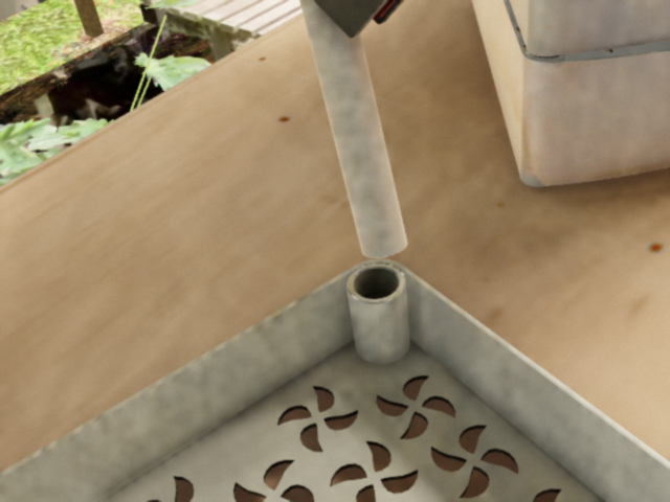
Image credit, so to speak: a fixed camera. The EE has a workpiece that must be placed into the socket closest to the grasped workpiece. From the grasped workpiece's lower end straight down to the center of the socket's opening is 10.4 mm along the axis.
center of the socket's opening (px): (375, 282)
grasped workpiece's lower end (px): (385, 249)
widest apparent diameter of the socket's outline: 45 px
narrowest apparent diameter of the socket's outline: 31 px
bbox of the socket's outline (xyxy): [353, 267, 398, 298]
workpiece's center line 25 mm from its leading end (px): (363, 159)
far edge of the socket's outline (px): (374, 267)
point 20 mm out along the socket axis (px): (369, 224)
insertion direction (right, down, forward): [0.12, 0.76, 0.64]
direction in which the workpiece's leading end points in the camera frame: [0.24, 0.91, 0.34]
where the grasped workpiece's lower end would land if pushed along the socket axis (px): (387, 278)
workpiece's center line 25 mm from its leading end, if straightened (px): (377, 170)

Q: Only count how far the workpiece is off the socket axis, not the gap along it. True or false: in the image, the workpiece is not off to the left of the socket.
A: True

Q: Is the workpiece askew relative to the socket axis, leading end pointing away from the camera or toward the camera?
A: toward

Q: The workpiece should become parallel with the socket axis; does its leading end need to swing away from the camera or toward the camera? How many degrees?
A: 19.3° away

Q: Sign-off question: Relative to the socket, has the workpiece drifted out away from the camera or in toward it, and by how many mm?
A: Out away from the camera, 1 mm

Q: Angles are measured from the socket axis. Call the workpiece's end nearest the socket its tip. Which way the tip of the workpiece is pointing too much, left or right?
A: It points too much to the right.
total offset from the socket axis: 4 mm
